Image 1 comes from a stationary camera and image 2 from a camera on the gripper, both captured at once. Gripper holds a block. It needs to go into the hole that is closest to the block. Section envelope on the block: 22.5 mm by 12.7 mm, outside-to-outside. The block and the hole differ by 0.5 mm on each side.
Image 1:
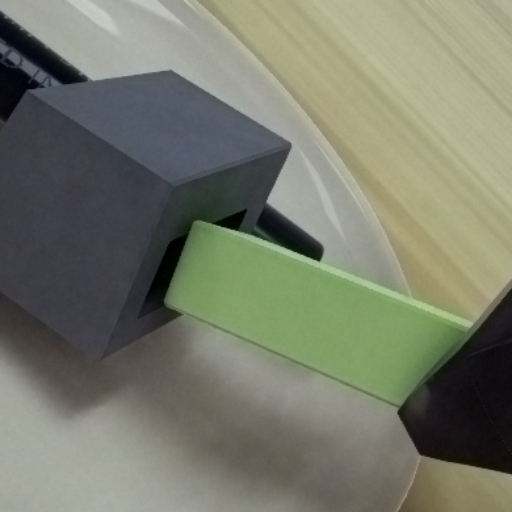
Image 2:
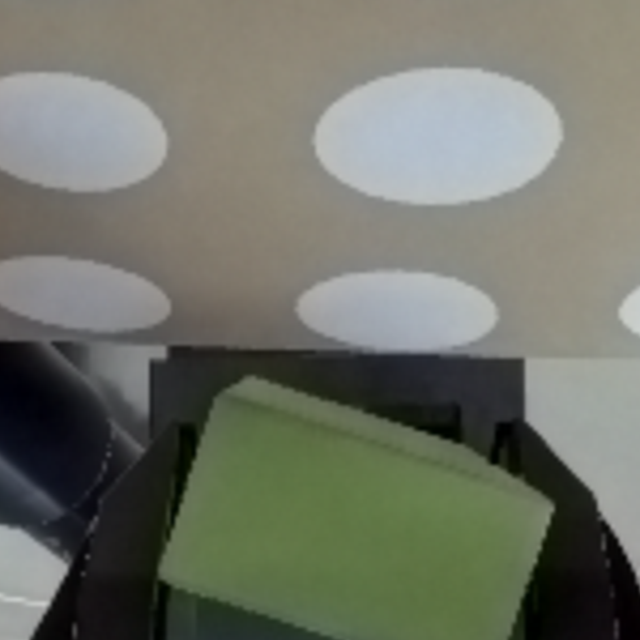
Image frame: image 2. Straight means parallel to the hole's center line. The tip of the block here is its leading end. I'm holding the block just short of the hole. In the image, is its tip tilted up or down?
Up
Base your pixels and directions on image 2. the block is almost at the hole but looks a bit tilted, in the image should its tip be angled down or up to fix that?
its tip should be angled down.
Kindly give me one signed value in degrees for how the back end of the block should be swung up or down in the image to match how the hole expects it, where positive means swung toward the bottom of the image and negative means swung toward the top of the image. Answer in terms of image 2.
-12°
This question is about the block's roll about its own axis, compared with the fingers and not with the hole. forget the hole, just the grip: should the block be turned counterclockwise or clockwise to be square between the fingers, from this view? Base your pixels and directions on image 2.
counterclockwise
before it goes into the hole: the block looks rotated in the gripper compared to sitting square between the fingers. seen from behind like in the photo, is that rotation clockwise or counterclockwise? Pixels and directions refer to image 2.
clockwise
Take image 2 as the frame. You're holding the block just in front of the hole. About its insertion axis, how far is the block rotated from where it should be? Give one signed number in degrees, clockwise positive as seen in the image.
+19°
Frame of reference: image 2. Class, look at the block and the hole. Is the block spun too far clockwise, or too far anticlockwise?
clockwise
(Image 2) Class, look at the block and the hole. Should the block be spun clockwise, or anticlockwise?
anticlockwise
